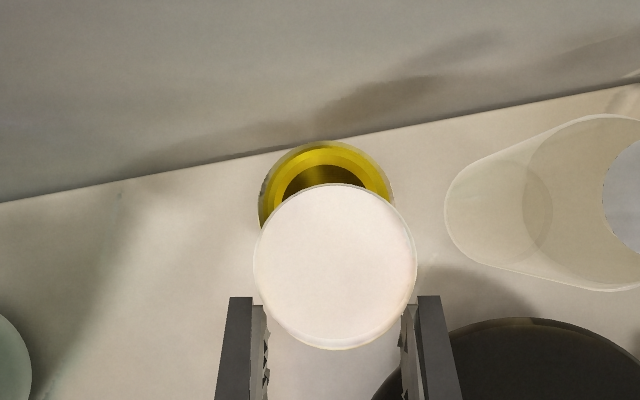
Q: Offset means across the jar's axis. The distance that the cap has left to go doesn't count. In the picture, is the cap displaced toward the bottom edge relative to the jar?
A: Yes
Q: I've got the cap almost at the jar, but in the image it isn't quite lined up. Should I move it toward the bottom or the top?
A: top
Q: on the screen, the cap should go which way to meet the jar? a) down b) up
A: b
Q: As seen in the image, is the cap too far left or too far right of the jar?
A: Too far right
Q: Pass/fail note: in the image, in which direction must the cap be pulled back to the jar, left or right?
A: Left
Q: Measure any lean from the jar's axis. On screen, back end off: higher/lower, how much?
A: Higher, 14°
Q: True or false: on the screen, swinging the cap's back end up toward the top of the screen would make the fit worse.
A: True
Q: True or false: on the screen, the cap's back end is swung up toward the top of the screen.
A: True
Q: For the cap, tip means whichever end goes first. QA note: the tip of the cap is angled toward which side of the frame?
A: Right
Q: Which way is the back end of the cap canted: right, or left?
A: It's canted left.
